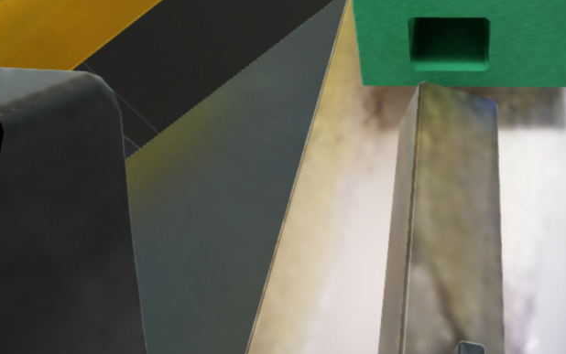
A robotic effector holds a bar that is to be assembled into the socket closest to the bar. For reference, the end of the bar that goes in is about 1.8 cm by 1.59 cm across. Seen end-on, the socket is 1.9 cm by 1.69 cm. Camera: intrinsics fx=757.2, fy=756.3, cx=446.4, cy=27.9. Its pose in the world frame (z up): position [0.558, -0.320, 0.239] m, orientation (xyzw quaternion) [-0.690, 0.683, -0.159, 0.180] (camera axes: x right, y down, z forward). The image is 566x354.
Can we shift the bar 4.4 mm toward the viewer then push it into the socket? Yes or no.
No. Turn the bar 20° anticlockwise, as seen from its tail end. Then make that move, and guide it straight in.
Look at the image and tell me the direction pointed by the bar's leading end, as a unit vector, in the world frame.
[0.94, 0.00, -0.35]
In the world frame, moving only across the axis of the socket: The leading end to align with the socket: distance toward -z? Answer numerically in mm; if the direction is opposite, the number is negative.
-4.1
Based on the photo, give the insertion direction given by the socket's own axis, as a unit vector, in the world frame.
[0.93, 0.00, -0.37]
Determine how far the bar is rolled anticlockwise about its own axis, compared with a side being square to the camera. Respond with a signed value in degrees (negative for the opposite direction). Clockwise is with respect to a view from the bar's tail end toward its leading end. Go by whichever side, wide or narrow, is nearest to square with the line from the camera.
-18
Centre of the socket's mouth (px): x=449, y=44
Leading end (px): x=448, y=110
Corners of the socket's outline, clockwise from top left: x=407, y=17, x=490, y=17, x=489, y=71, x=410, y=70
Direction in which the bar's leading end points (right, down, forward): [0.03, -0.67, 0.75]
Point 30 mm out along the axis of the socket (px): x=445, y=142
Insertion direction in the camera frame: [0.03, -0.65, 0.76]
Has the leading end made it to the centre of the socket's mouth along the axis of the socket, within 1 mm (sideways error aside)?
No
